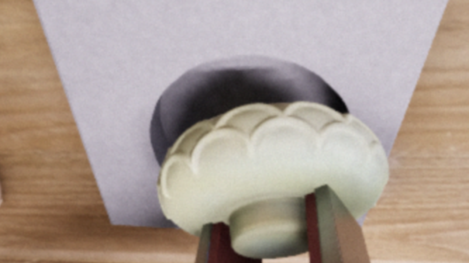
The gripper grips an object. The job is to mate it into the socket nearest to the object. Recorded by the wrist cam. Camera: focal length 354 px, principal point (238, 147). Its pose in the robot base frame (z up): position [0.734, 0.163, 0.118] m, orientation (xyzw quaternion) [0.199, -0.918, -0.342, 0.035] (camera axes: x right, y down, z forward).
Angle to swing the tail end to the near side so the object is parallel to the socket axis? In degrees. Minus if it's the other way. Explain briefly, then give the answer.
Leading end at (267, 162)
20 mm back along its center line: (275, 222)
If it were straight, that would be at (267, 212)
The difference has a component of 13.0 px to the far side
At about 2.3 px/mm, that's 13.0 / 2.3 = 5.7 mm
Its tail end leans asin(5.7 / 20) = 17° that way, so its leading end points to the near side
Answer: 17

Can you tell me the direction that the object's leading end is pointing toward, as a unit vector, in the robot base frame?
[0.23, -0.21, -0.95]

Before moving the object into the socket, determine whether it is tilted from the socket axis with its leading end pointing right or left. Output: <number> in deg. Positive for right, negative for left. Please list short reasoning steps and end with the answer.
Leading end at (267, 162)
20 mm back along its center line: (275, 222)
If it were straight, that would be at (267, 212)
The difference has a component of 9.4 px right
At about 3.6 px/mm, that's 9.4 / 3.6 = 2.6 mm
Its tail end leans asin(2.6 / 20) = 7° that way, so its leading end points left
Answer: -7

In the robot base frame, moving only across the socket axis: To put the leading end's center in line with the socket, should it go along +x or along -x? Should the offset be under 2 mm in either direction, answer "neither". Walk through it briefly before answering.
Move right ≈ -5.9 mm, along [-0.92, -0.40, 0.00]
Move to the far side ≈ 1.9 mm, along [-0.40, 0.92, 0.00]
x: -5.9 × -0.92 + 1.9 × -0.4 = 4.7 mm
Answer: +x

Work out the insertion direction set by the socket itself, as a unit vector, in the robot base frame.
[0.00, 0.00, -1.00]

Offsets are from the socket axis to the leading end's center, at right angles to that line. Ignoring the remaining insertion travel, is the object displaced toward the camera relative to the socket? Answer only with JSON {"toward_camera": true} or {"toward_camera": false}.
{"toward_camera": true}

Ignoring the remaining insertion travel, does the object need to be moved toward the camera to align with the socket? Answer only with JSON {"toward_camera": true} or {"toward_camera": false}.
{"toward_camera": false}
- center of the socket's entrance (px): (250, 148)
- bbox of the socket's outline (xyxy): [150, 54, 354, 213]
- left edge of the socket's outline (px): (151, 144)
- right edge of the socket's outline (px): (352, 153)
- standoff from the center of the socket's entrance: 8.9 mm
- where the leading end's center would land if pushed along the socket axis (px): (267, 145)
